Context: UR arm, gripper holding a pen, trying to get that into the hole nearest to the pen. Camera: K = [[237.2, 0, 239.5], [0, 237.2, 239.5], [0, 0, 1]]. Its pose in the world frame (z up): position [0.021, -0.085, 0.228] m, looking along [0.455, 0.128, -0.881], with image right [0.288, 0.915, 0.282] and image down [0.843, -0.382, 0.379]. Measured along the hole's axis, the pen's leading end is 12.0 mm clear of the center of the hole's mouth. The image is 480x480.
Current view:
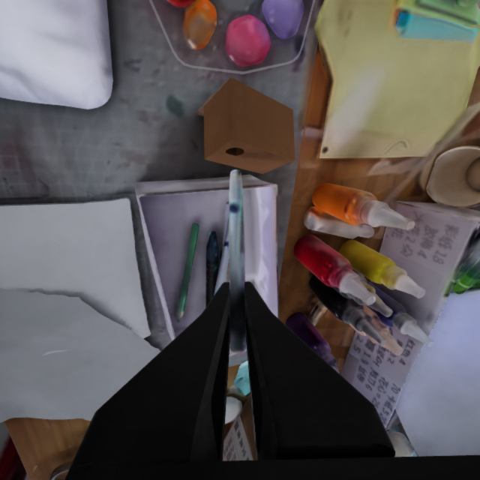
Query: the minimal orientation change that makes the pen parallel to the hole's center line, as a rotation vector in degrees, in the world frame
[4, 13, 4]
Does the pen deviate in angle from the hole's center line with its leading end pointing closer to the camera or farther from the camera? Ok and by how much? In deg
Farther, 14.6 deg
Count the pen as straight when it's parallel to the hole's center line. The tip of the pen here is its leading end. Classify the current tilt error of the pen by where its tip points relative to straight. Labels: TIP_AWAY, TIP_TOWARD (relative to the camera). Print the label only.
TIP_AWAY
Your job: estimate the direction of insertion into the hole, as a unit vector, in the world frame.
[-0.82, 0.37, -0.44]
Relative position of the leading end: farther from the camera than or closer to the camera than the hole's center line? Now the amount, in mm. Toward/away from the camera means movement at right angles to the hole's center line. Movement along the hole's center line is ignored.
0 mm
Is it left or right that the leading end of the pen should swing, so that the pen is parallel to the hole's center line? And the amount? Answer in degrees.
Left, 0.3 deg
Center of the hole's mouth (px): (234, 151)
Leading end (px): (235, 171)
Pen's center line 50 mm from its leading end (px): (237, 252)
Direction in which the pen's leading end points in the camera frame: [-0.02, -0.95, 0.31]
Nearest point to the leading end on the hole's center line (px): (235, 171)
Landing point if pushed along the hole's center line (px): (235, 151)
